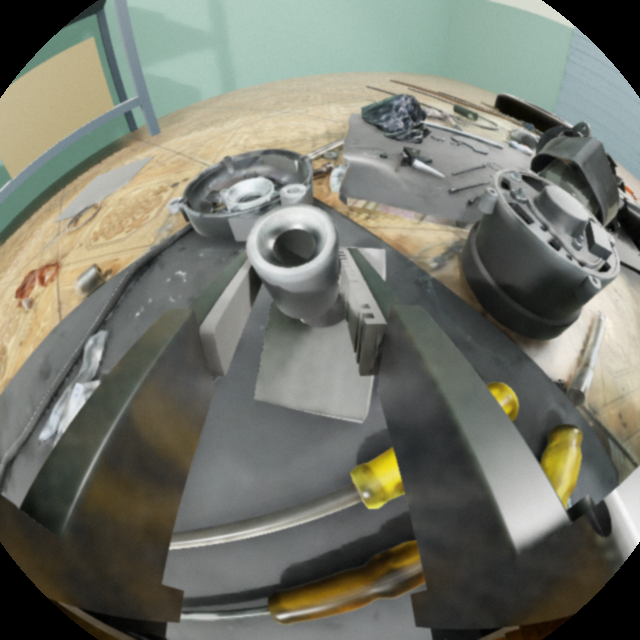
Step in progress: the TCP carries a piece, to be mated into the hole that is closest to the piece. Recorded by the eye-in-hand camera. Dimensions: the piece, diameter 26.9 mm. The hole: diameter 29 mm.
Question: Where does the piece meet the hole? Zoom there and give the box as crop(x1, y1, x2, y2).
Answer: crop(200, 200, 400, 400)
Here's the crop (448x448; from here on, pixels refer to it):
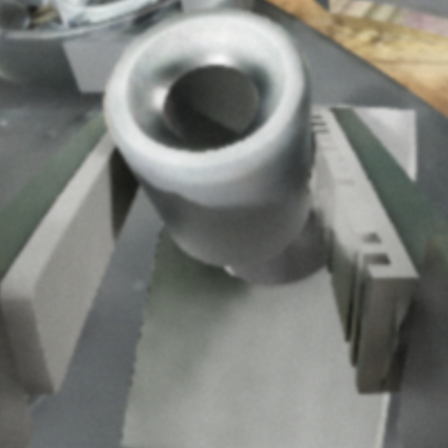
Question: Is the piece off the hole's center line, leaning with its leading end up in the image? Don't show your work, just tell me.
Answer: no
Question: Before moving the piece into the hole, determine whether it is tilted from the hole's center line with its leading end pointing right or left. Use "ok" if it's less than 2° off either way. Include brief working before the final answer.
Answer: Leading end at (235, 194)
30 mm back along its center line: (209, 101)
If it were straight, that would be at (172, 115)
The difference has a component of 35.5 px right
At about 7.15 px/mm, that's 35.5 / 7.15 = 5.0 mm
Its back end leans asin(5.0 / 30) = 10° that way, so its leading end points left
=> left
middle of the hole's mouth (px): (275, 210)
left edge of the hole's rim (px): (202, 216)
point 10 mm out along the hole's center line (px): (263, 191)
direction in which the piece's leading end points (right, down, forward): [0.06, 0.30, 0.95]
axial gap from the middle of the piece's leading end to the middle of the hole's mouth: 9.0 mm
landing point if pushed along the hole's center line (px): (248, 211)
